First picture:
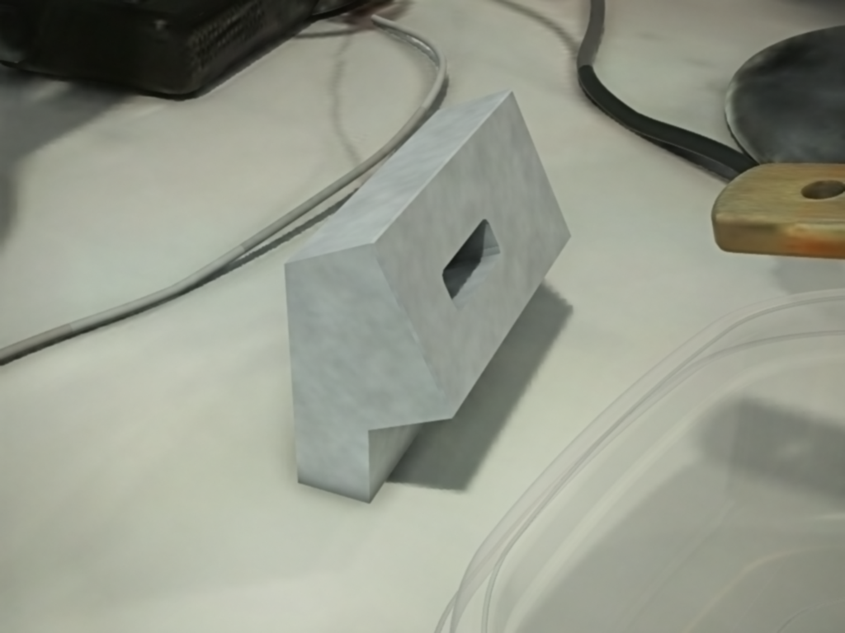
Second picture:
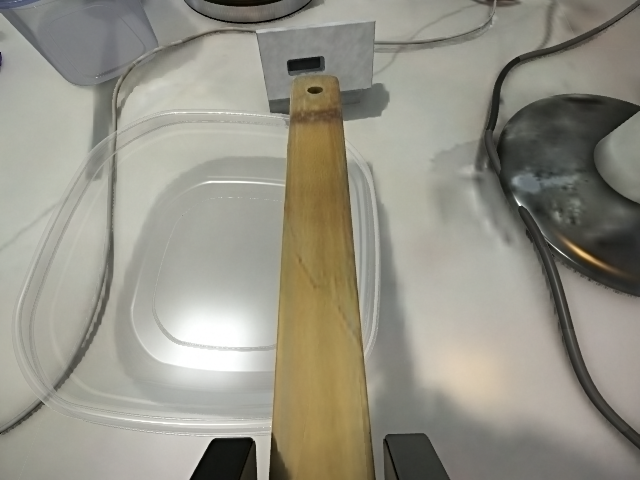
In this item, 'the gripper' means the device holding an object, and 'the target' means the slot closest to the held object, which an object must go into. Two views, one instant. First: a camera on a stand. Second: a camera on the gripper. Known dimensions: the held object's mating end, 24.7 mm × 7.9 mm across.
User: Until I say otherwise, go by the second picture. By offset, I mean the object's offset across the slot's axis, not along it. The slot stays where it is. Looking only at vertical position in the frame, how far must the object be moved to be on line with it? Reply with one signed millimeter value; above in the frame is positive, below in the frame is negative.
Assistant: -2 mm

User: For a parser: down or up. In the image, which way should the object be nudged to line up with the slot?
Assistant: down

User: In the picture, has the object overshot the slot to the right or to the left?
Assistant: It has overshot to the left.

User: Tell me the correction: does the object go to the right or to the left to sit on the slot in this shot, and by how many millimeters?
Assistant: To the right, 4 millimeters

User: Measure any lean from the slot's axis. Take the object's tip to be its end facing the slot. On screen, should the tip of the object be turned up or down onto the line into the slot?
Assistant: down

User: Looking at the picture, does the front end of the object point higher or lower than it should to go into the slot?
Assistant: higher

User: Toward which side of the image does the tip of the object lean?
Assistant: Right

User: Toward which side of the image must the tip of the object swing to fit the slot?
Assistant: Left
